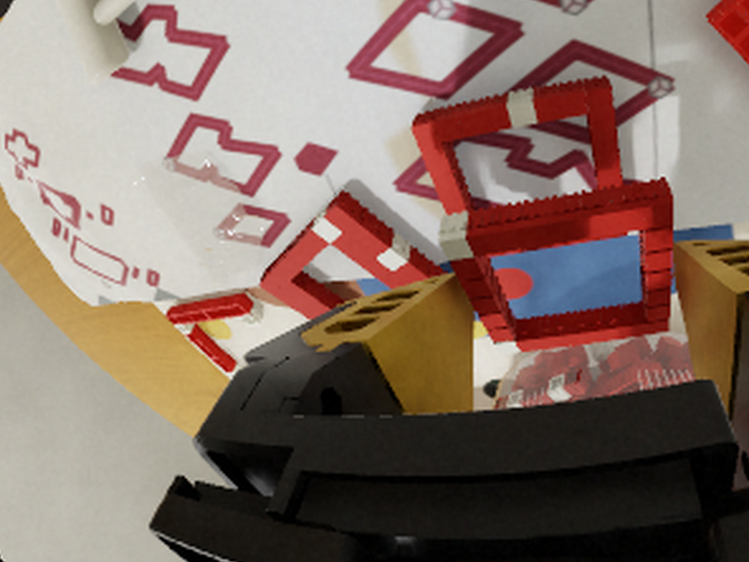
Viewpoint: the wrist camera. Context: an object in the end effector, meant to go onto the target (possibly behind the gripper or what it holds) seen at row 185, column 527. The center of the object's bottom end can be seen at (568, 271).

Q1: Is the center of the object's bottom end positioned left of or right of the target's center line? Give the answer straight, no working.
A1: right
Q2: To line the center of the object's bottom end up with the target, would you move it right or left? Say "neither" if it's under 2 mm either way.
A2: left
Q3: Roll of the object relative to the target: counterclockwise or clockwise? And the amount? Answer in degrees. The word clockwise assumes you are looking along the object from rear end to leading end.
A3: clockwise, 1°
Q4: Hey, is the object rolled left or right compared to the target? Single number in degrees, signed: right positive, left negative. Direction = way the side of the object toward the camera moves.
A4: 1
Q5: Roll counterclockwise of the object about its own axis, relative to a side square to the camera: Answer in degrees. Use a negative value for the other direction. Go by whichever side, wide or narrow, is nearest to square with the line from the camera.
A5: 6
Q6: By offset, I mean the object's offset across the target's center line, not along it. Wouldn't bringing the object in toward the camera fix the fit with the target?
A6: Yes
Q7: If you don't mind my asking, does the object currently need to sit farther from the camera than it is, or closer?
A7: closer
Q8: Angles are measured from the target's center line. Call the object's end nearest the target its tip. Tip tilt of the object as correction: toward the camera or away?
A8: As correction, the tip should be tilted 3° away from the camera.
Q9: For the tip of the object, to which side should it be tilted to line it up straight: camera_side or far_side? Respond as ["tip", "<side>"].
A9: ["tip", "far_side"]
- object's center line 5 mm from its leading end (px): (569, 285)
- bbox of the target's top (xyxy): [407, 86, 629, 261]
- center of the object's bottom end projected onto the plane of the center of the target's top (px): (565, 221)
